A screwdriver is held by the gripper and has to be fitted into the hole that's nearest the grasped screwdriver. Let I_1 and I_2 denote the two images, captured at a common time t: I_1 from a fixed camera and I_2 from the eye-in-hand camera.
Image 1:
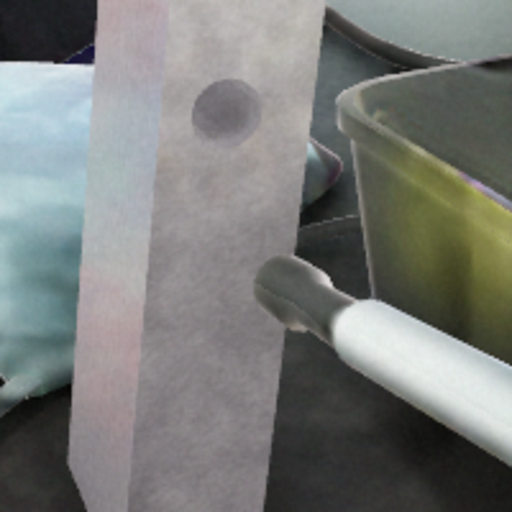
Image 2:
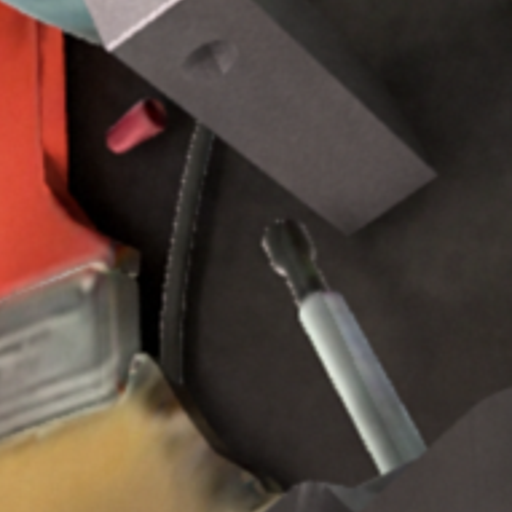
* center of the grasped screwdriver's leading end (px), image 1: (279, 283)
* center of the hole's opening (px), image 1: (227, 114)
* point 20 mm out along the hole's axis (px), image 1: (305, 178)
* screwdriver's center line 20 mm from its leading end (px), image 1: (407, 356)
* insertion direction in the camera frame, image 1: [-0.32, -0.28, 0.91]
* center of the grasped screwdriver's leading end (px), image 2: (281, 232)
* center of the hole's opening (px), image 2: (209, 61)
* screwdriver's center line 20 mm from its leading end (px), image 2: (338, 336)
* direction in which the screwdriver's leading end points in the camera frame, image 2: [-0.31, -0.58, 0.75]
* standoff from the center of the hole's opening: 25.0 mm
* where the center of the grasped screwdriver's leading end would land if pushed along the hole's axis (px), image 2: (215, 101)
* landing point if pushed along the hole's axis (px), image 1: (186, 185)
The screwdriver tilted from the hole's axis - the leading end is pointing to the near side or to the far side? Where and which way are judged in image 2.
far side
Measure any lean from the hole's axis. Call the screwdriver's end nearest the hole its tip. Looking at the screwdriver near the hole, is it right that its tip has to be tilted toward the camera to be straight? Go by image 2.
Yes
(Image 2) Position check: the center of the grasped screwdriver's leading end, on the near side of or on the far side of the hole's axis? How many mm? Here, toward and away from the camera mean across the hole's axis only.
far side, 9.2 mm
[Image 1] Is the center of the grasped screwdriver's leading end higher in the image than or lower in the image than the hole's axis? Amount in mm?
lower, 8.1 mm
